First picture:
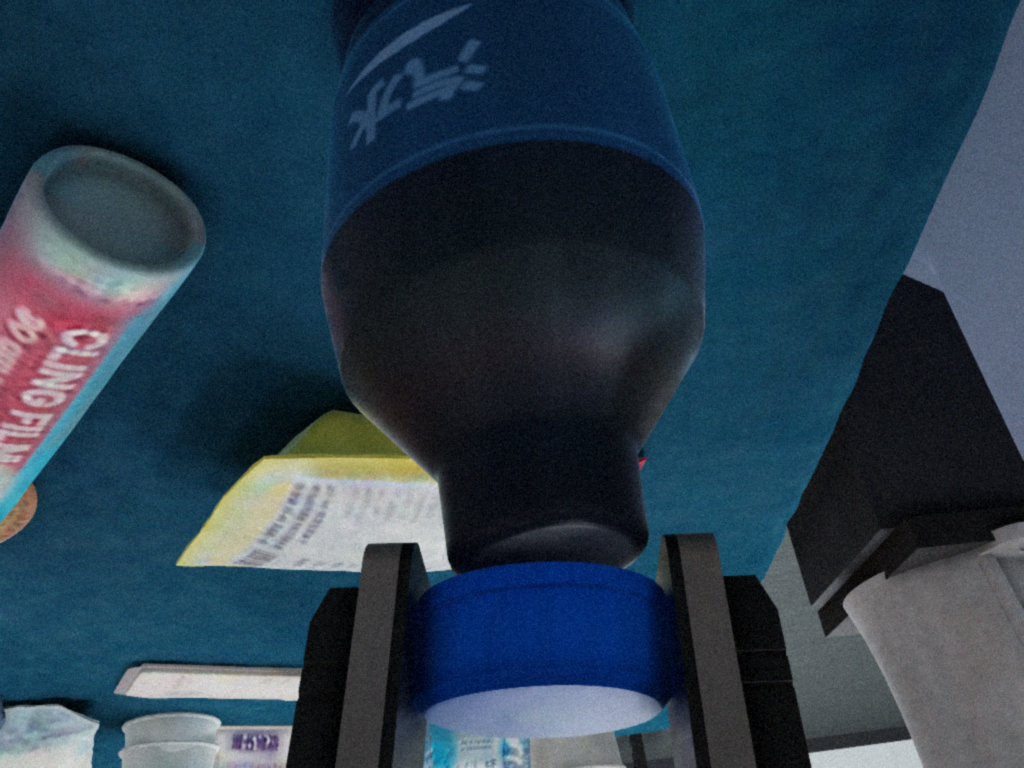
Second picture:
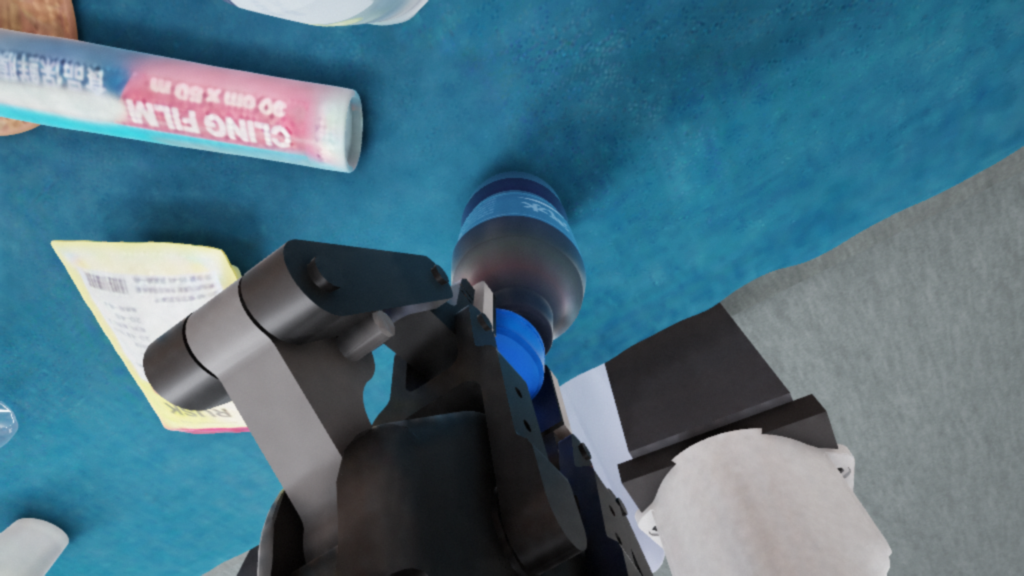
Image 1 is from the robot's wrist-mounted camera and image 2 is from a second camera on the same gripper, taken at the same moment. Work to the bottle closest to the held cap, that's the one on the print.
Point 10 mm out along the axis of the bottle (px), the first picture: (561, 633)
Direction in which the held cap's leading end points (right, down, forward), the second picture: [0.05, -0.40, 0.91]
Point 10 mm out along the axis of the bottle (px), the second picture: (515, 357)
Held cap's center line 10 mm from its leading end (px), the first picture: (543, 676)
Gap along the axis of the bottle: 3.7 mm
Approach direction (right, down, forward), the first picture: [-0.11, -0.84, 0.54]
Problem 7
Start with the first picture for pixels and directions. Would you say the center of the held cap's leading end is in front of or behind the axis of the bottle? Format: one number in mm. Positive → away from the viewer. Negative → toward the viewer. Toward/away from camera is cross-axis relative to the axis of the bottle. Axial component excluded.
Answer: 6.0
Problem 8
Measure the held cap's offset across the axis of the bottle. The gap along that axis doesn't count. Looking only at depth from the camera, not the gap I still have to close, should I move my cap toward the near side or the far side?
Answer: Toward the near side.
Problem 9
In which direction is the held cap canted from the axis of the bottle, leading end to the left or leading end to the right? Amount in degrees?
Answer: Right, 5°
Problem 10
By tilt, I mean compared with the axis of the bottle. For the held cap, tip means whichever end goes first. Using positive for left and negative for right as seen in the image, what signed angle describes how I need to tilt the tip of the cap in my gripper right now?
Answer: 5°
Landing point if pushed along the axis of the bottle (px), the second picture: (498, 344)
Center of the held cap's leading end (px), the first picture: (541, 604)
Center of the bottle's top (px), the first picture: (551, 561)
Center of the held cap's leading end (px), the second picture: (498, 350)
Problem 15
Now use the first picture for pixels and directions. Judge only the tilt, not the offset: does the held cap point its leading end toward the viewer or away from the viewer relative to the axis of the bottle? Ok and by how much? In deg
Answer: Away, 1°
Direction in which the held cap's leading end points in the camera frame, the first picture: [-0.02, -0.84, 0.55]
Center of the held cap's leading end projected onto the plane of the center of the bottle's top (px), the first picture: (537, 578)
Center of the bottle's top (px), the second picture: (515, 340)
